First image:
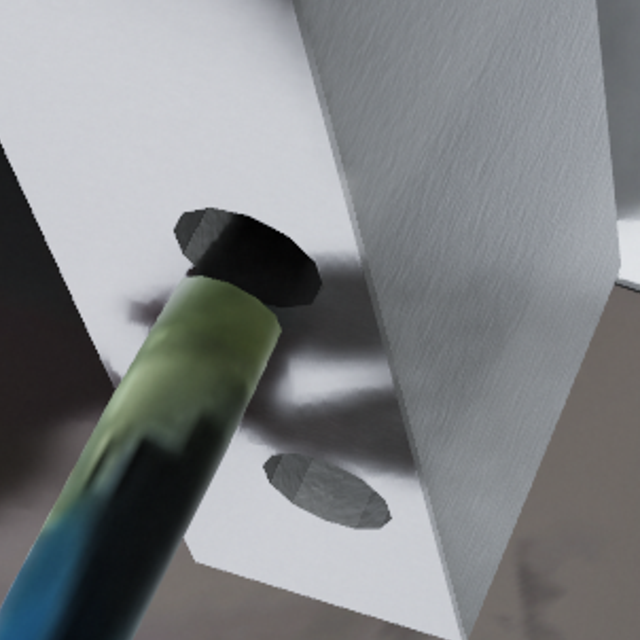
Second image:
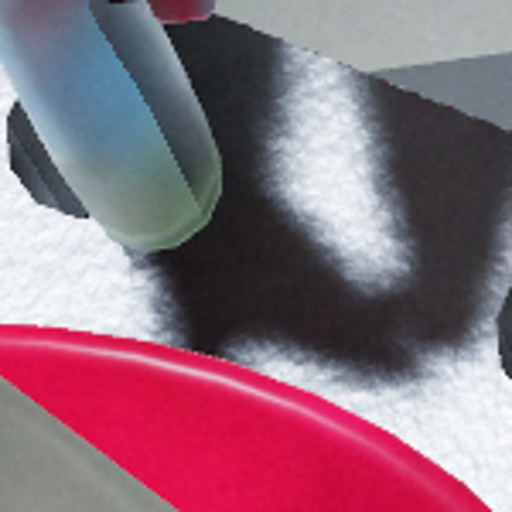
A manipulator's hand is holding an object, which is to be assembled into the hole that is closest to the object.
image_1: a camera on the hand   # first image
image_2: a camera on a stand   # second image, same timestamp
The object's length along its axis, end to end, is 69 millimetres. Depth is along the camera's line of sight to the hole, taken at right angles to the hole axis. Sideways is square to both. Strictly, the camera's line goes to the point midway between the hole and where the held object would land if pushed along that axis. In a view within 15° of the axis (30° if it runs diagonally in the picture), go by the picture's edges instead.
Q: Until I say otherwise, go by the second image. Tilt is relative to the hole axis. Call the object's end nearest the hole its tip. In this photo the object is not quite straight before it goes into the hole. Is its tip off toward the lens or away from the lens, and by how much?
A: Away from the lens, 3.2°
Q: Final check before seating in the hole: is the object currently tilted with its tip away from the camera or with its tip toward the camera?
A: It is tilted with its tip 3.2° away from the camera.
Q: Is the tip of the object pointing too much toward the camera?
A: No
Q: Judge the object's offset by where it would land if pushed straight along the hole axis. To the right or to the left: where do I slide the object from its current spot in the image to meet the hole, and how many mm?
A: To the left, 1.5 mm
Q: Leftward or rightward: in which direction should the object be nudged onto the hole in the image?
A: Leftward
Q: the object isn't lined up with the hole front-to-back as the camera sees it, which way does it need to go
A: back, away from the camera
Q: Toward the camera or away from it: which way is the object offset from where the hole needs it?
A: Toward
